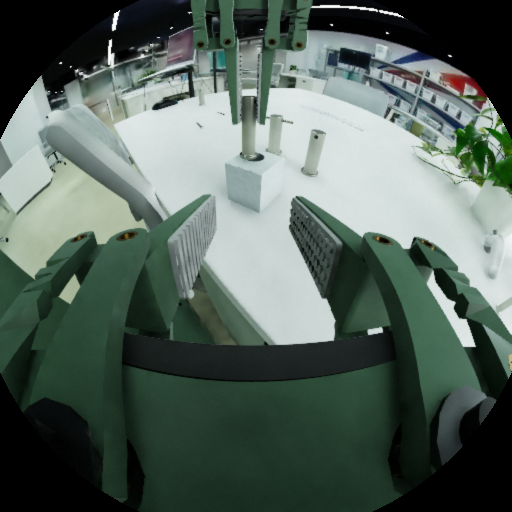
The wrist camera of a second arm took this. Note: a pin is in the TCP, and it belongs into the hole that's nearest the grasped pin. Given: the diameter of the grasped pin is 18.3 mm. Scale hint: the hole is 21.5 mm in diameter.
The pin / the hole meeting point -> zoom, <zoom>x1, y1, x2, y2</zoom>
<zoom>200, 90, 300, 190</zoom>
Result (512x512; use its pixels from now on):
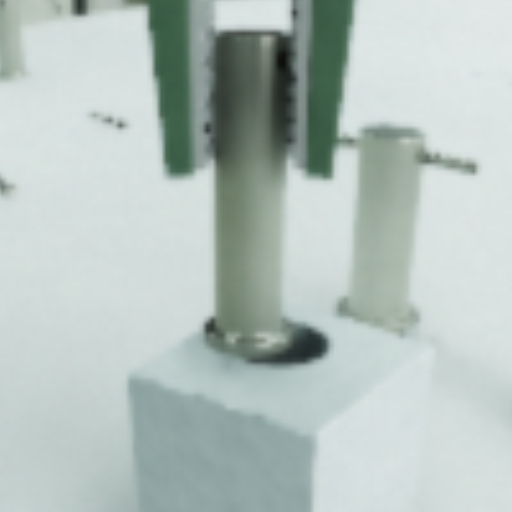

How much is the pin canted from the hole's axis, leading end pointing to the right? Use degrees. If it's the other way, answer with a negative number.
0

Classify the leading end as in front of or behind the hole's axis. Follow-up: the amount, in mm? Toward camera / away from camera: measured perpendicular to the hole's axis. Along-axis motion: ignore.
Can't tell exactly from this view: somewhere between 7 mm in front and 4 mm behind. I'd look again from closer, or from another side.

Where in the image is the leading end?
(248, 340)

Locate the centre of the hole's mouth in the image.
(277, 342)

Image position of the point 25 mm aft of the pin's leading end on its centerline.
(249, 226)

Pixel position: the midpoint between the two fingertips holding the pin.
(250, 142)

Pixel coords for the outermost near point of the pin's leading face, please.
(247, 358)

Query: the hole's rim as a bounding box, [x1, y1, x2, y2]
[225, 321, 330, 366]

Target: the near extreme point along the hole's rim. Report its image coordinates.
(278, 366)

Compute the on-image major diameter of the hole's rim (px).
105

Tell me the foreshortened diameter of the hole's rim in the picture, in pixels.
45

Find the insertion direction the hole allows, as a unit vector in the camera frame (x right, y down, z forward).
[-0.03, 0.56, 0.83]

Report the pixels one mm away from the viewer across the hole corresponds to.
2.1

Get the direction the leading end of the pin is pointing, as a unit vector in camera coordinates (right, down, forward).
[-0.02, 0.61, 0.80]

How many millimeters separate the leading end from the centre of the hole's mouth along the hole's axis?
1 mm

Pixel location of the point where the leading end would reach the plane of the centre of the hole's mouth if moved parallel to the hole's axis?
(248, 346)

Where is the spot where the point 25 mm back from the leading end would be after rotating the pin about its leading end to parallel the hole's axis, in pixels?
(250, 228)
